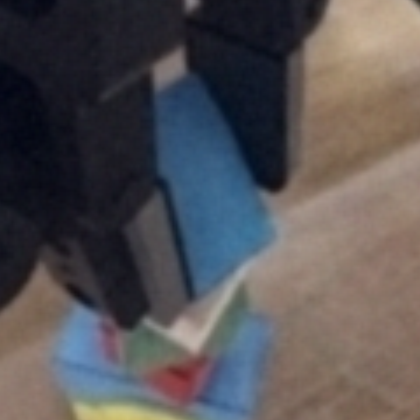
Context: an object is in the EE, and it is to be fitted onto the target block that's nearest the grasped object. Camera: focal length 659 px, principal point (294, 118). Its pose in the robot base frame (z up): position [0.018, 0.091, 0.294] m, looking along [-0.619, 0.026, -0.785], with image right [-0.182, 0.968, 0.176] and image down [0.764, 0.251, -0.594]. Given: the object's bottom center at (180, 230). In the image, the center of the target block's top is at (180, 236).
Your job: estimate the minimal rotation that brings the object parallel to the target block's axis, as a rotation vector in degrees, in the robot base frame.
[0, 0, 0]
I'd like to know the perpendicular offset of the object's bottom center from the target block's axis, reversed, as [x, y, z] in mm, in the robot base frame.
[-0.3, 0.1, 0.0]
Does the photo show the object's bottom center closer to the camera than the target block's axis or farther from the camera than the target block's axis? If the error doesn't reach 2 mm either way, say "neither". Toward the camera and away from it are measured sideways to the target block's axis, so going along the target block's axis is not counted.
neither
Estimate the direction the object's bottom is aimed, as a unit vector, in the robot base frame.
[0.00, 0.00, -1.00]
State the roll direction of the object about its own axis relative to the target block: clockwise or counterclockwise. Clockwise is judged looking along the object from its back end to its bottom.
Clockwise
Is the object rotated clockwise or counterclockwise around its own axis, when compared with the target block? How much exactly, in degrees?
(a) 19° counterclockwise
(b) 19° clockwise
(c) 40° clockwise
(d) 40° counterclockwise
b
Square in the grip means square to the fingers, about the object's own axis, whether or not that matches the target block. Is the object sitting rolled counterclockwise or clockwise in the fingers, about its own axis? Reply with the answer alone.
Clockwise
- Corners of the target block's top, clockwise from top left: (163, 154), (274, 214), (201, 332), (77, 260)
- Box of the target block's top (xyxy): [77, 154, 274, 332]
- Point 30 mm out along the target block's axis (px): (187, 158)
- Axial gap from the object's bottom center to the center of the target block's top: 3.2 mm
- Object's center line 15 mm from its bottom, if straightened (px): (183, 194)
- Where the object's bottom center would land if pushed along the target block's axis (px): (180, 237)
